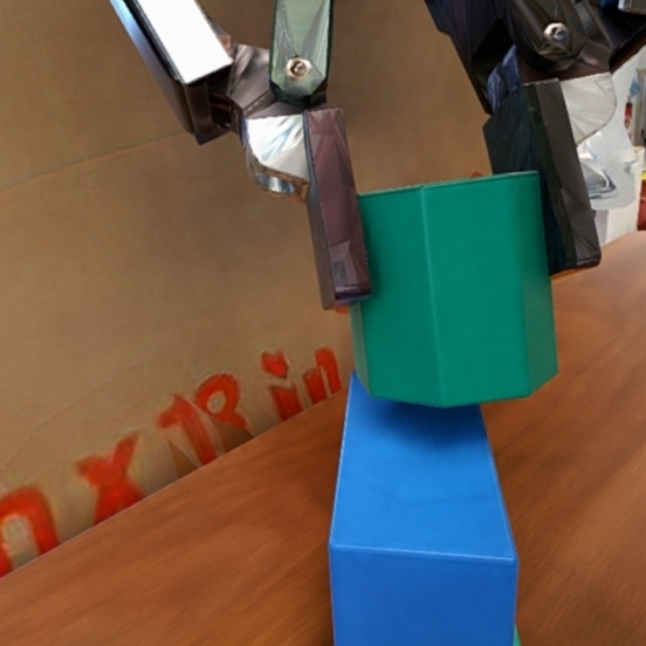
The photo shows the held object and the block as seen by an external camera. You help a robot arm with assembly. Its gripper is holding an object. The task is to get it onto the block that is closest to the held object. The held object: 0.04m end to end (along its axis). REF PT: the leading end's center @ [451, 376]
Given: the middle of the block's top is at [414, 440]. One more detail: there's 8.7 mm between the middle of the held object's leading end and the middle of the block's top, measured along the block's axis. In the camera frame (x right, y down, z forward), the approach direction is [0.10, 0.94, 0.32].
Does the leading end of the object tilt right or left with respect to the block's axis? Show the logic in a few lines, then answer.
Leading end at [451, 376]
30 mm back along its center line: [438, 234]
If it were straight, that would be at [453, 239]
The difference has a component of 14.5 px left
At about 5.28 px/mm, that's 14.5 / 5.28 = 2.7 mm
Its top leans asin(2.7 / 30) = 5° that way, so its leading end points right
So: Right
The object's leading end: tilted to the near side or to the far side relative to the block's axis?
Near side
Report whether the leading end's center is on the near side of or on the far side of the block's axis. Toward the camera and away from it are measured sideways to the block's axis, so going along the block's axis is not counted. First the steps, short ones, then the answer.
Leading end at [451, 376], block at [414, 440]
Gap along the axis ≈ 8.7 mm
Pushed straight on, it lands at [451, 412]
Its miss has a component of 30.7 px to the far side
Scale that way ≈ 2.71 px/mm
Offset = 30.7 / 2.71 = 11.3 mm
So: Far side
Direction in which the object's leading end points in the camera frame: [0.13, 0.99, 0.09]
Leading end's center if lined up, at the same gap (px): [413, 403]
